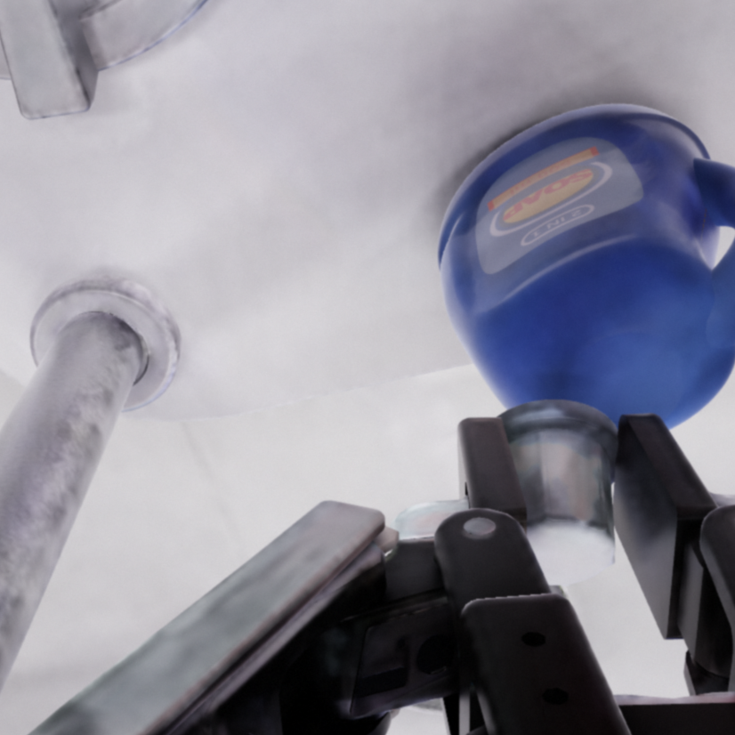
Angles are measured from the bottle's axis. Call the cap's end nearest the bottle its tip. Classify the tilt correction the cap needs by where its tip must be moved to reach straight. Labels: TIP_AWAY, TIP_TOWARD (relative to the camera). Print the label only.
TIP_AWAY

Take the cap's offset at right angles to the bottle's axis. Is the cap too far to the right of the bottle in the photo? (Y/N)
N

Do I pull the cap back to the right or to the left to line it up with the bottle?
right

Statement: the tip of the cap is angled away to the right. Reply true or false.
true

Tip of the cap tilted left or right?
Right

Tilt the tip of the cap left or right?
Left
